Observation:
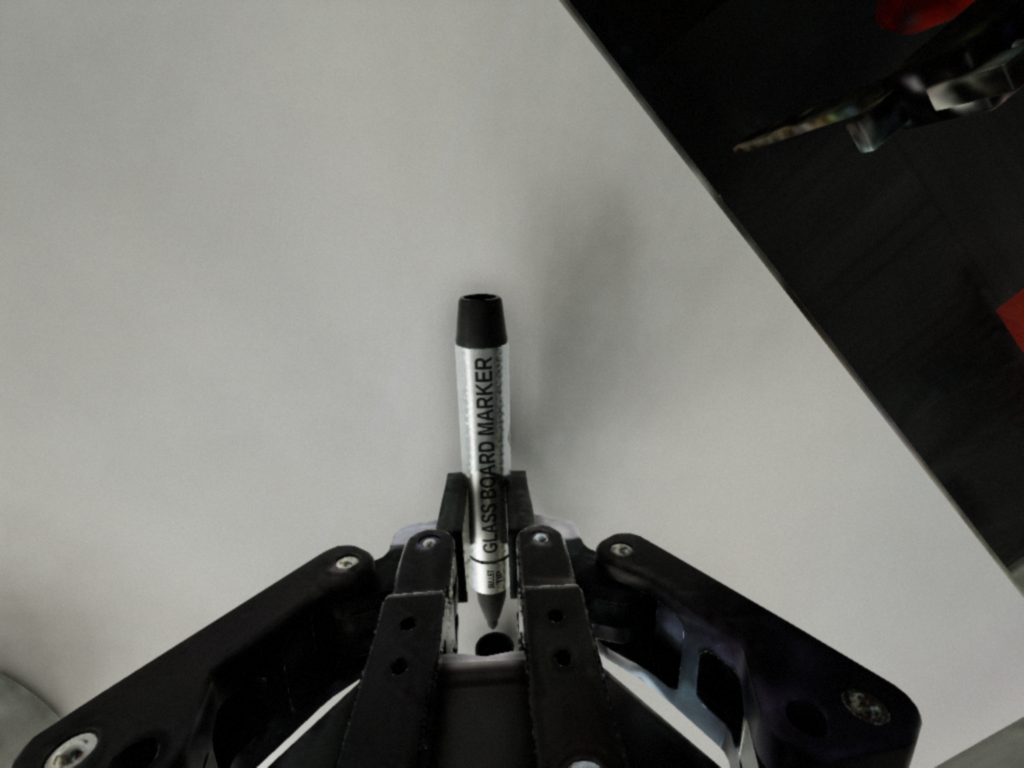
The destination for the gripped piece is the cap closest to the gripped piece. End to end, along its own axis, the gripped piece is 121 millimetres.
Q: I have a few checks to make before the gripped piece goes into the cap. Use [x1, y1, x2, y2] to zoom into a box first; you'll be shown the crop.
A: [360, 520, 580, 740]
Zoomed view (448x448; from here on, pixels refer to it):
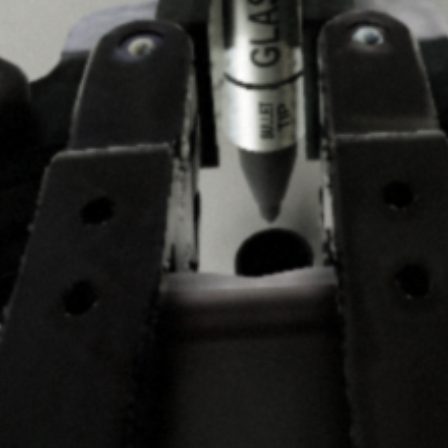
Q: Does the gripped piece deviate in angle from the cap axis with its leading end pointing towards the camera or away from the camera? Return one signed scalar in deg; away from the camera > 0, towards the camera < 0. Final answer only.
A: 3
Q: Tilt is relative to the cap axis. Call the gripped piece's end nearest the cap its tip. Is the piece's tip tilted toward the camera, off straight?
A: No.
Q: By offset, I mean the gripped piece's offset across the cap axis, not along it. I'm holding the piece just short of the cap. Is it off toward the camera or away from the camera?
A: It's off toward the camera.
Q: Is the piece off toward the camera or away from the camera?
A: toward the camera
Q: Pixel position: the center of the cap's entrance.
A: (274,260)
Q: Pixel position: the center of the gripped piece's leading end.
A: (270,221)
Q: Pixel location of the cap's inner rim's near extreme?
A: (275,290)
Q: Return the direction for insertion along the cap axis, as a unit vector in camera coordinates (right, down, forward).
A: [0.03, 0.95, 0.30]
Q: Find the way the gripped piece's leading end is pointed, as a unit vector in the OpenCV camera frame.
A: [0.01, 0.94, 0.35]
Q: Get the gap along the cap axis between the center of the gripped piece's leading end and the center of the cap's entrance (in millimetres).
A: 18 mm
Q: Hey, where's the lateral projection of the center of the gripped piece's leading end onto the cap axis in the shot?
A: (270,186)
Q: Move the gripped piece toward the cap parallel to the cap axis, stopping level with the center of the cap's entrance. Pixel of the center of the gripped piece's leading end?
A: (273,298)
